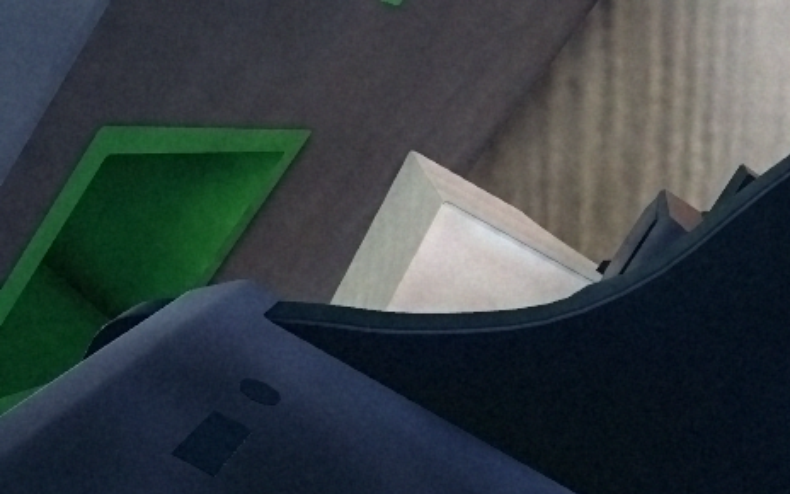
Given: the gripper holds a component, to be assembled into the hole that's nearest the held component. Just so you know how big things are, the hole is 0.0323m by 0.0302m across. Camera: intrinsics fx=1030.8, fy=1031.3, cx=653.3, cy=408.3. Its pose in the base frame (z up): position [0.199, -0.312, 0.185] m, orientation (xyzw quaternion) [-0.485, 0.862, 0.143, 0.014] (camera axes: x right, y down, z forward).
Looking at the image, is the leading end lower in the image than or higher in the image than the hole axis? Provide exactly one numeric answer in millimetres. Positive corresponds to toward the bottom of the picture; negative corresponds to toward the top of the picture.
-13.2
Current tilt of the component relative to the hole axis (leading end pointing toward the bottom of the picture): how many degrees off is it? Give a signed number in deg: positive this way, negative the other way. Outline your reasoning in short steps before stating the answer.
Leading end at (358, 298)
10 mm back along its center line: (443, 338)
If it were straight, that would be at (430, 361)
The difference has a component of 28.6 px toward the top of the picture
At about 9.37 px/mm, that's 28.6 / 9.37 = 3.1 mm
Its rear end leans asin(3.1 / 10) = 18° that way, so its leading end points toward the bottom of the picture
Answer: 18
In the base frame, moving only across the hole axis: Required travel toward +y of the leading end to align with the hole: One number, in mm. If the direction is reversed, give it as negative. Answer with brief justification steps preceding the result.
Move toward the bottom of the picture ≈ 13.2 mm, along [-0.27, 0.86, 0.44]
Move further from the camera ≈ 3.7 mm, along [-0.13, 0.42, -0.90]
y: 13.2 × 0.86 + 3.7 × 0.42 = 12.9 mm
Answer: 12.9
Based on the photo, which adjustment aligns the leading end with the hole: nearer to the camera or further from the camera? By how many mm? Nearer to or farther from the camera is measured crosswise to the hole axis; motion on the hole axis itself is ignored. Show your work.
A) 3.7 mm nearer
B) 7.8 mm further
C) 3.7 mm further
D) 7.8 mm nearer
Leading end at (358, 298), hole at (131, 270)
Gap along the axis ≈ 20.1 mm
Pushed straight in, it lands at (211, 170)
Its miss has a component of 15.3 px nearer to the camera
Scale that way ≈ 4.14 px/mm
Offset = 15.3 / 4.14 = 3.7 mm
Answer: C
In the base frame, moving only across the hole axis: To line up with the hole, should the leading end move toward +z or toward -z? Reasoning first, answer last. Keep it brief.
Move toward the bottom of the picture ≈ 13.2 mm, along [-0.27, 0.86, 0.44]
Move further from the camera ≈ 3.7 mm, along [-0.13, 0.42, -0.90]
z: 13.2 × 0.44 + 3.7 × -0.9 = 2.5 mm
Answer: +z
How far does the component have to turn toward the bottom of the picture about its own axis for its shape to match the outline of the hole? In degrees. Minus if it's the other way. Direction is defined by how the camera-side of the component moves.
9
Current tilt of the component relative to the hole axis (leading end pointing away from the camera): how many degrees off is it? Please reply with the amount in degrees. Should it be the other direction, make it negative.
-24
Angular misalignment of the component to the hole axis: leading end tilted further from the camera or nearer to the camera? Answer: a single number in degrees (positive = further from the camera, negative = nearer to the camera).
-24
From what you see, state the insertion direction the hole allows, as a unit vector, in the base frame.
[0.96, 0.30, 0.00]
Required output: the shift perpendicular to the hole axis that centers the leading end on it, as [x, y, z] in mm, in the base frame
[-4.0, 12.9, 2.5]
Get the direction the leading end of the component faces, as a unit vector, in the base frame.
[0.80, 0.36, 0.48]
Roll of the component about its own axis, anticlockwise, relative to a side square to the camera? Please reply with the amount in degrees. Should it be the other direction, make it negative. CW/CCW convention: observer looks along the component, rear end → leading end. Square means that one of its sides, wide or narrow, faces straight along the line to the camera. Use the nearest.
13
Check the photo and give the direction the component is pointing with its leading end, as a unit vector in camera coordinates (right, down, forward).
[-0.80, -0.39, -0.46]
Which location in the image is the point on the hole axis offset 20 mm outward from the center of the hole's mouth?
(276, 396)
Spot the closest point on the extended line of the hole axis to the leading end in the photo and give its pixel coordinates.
(276, 396)
